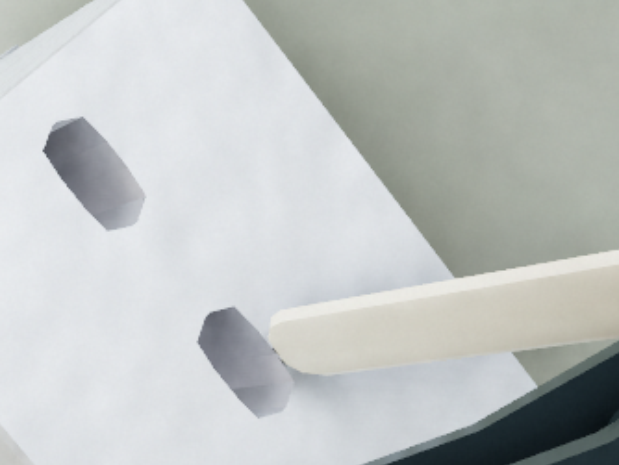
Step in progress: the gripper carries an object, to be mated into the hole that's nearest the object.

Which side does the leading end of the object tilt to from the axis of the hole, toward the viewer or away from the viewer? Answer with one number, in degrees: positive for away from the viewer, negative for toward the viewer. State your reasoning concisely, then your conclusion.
Leading end at (278, 347)
20 mm back along its center line: (473, 316)
If it were straight, that would be at (425, 324)
The difference has a component of 51.5 px away from the viewer
At about 13.46 px/mm, that's 51.5 / 13.46 = 3.8 mm
Its tail end leans asin(3.8 / 20) = 11° that way, so its leading end points toward the viewer
Answer: -11
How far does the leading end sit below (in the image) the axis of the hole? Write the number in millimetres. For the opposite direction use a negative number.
-0.7
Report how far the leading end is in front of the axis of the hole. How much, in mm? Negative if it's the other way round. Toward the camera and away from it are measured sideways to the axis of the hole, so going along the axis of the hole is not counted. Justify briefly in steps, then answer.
Leading end at (278, 347), hole at (246, 362)
Gap along the axis ≈ 1.7 mm
Pushed straight in, it lands at (267, 348)
Its miss has a component of 22.8 px away from the viewer
Scale that way ≈ 12.37 px/mm
Offset = 22.8 / 12.37 = 1.8 mm
Answer: -1.8
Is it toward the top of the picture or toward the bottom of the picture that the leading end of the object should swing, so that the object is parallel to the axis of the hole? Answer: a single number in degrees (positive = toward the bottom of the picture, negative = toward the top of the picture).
0
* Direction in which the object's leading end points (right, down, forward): [-0.61, 0.15, 0.77]
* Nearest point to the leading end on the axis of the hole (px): (257, 360)
